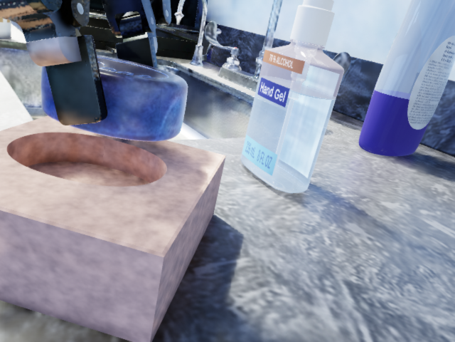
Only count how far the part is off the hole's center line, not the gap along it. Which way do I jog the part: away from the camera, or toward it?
toward
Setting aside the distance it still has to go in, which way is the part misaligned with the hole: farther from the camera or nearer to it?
Farther
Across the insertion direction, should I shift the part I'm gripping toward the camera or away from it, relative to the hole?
I should shift it toward the camera.
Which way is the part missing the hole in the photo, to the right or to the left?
It's missing it to the right.
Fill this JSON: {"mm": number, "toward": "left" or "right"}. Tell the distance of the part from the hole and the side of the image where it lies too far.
{"mm": 10, "toward": "right"}
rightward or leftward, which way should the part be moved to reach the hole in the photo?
leftward
